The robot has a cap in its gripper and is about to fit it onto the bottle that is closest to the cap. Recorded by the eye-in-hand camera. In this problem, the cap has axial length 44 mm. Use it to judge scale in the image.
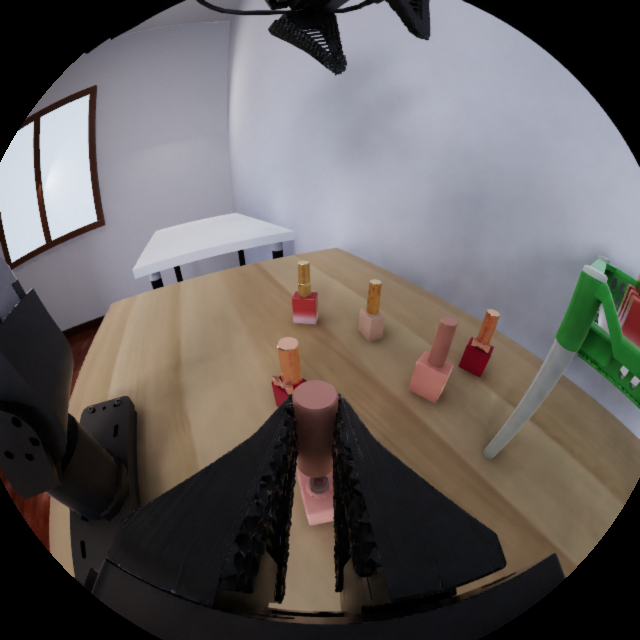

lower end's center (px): [315, 461]
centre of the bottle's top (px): [318, 481]
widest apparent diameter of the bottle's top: 19 px
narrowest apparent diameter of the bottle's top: 16 px
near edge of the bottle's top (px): [319, 489]
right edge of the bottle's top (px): [328, 480]
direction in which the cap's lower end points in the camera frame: [-0.01, 0.90, 0.44]
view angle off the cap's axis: 31°
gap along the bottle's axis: 27.6 mm
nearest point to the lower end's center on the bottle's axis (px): [317, 460]
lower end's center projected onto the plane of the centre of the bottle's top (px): [317, 481]
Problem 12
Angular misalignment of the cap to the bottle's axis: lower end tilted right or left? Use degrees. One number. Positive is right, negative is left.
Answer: -2
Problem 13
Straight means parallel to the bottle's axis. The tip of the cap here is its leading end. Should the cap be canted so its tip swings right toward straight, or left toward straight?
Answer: Right
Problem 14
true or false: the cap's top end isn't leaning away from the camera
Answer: false
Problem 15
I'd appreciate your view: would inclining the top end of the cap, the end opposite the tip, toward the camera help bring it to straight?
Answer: Yes
